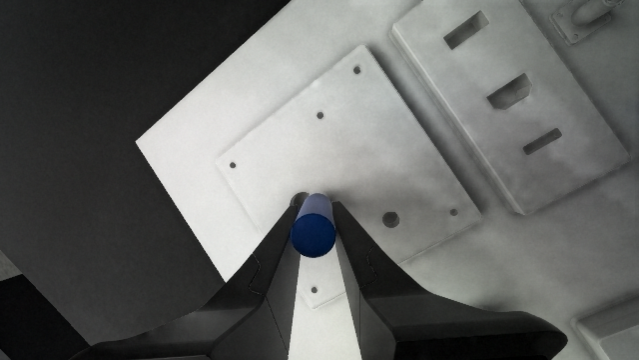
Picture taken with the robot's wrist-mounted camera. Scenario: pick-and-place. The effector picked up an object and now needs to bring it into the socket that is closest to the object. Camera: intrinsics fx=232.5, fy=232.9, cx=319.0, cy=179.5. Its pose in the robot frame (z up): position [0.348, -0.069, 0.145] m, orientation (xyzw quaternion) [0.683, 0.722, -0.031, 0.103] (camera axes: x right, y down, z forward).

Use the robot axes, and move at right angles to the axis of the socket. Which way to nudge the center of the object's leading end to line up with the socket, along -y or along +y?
-y
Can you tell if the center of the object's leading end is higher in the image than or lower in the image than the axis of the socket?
higher
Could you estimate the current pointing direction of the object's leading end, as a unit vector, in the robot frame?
[0.02, -0.17, -0.99]
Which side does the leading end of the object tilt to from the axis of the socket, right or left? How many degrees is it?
left, 10 deg
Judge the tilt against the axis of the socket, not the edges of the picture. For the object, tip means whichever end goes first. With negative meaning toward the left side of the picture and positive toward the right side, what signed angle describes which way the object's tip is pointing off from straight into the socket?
-10°
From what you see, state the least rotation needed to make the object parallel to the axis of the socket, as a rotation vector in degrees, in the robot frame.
[10, 1, 0]
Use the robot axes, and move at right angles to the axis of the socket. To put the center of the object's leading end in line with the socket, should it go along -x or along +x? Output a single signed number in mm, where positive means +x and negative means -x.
1
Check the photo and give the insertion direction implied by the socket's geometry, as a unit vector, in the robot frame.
[0.00, 0.00, -1.00]
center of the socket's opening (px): (303, 206)
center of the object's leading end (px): (317, 207)
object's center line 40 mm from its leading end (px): (314, 228)
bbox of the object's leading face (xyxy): [303, 193, 331, 221]
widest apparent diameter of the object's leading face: 29 px
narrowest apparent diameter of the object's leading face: 28 px
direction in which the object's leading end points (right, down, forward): [0.02, -0.09, 1.00]
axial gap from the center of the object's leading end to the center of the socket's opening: 5 mm
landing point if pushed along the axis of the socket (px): (319, 205)
